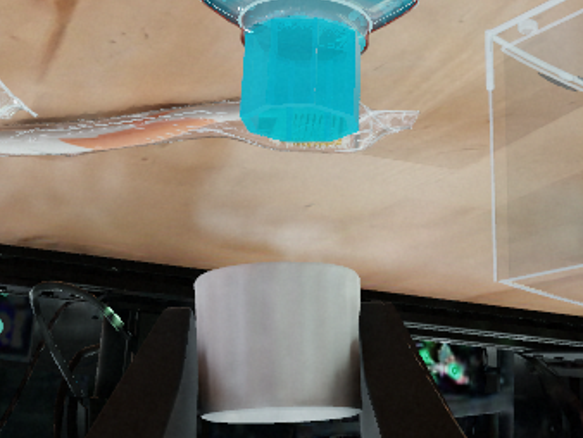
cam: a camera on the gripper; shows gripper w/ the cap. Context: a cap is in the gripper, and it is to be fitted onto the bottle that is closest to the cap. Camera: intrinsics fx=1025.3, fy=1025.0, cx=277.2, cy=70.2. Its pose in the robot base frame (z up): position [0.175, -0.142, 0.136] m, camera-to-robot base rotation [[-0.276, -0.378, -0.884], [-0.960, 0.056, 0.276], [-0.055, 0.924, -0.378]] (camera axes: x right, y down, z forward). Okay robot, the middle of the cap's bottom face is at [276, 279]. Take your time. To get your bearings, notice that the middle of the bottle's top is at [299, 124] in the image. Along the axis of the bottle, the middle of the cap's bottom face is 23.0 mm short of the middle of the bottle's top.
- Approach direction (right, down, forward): [0.05, -0.92, 0.38]
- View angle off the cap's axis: 78°
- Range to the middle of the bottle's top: 15.2 cm
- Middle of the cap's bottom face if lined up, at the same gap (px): [291, 279]
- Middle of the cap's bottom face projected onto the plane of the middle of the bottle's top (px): [285, 124]
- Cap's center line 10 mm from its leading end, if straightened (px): [272, 352]
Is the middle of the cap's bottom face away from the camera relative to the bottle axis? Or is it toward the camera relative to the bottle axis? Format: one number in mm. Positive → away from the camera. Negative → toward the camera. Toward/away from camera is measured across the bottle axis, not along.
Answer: 0.4
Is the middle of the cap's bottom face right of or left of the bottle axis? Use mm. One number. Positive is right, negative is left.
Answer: -2.1
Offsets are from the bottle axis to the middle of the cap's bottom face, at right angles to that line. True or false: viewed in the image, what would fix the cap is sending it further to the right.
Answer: True
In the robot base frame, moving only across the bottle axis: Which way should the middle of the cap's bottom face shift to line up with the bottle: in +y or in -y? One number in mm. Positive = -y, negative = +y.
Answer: 2.1
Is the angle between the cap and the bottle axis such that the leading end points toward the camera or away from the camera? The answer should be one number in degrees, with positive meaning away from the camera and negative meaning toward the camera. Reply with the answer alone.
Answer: 1
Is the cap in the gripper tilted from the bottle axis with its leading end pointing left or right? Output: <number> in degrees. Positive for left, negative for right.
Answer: 5
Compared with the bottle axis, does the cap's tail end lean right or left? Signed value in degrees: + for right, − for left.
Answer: 5
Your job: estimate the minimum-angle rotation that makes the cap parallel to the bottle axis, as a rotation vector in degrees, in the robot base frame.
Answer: [-5, 1, 0]
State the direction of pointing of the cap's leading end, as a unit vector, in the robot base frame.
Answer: [0.01, 0.09, -1.00]
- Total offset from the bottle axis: 2.1 mm
